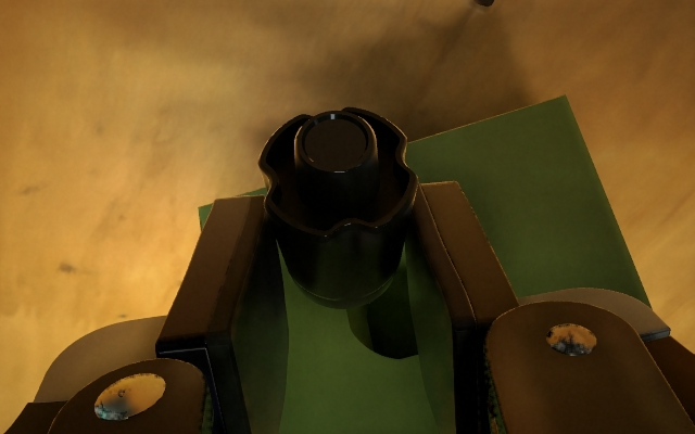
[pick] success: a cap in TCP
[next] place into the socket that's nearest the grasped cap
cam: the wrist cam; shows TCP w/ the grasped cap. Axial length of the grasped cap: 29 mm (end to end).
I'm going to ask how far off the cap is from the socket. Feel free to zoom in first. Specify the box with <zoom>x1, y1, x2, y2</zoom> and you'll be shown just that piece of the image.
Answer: <zoom>160, 0, 540, 380</zoom>
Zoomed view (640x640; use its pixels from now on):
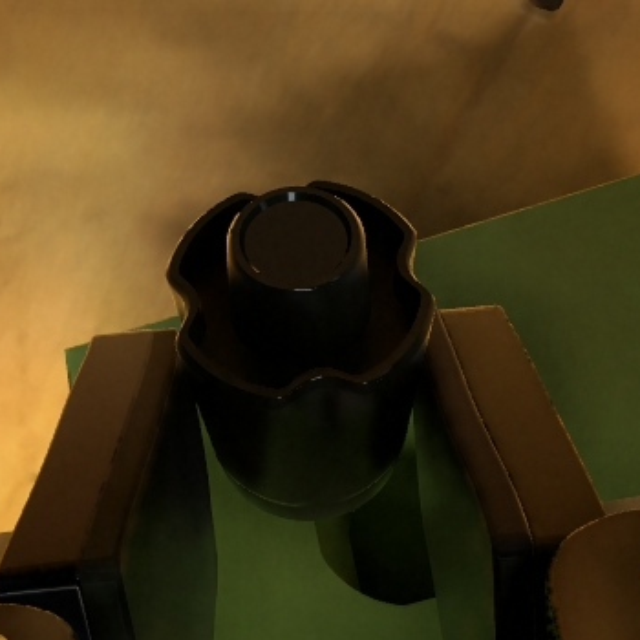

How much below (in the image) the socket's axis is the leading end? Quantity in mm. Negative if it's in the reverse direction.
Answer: -1.6

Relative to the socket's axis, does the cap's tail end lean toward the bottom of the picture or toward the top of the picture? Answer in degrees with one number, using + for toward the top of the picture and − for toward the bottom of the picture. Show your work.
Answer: Leading end at [309, 438]
20 mm back along its center line: [300, 309]
If it were straight, that would be at [235, 347]
The difference has a component of 34.5 px toward the top of the picture
At about 12.85 px/mm, that's 34.5 / 12.85 = 2.7 mm
Its tail end leans asin(2.7 / 20) = 8° that way, so its leading end points toward the bottom of the picture
So: 8
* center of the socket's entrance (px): [414, 494]
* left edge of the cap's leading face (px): [218, 436]
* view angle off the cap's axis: 27°
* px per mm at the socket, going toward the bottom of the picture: 10.3
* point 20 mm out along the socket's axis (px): [368, 423]
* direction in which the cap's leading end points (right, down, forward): [0.03, 0.51, 0.86]
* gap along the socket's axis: 13.4 mm
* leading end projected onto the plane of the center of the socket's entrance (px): [345, 483]
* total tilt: 15°
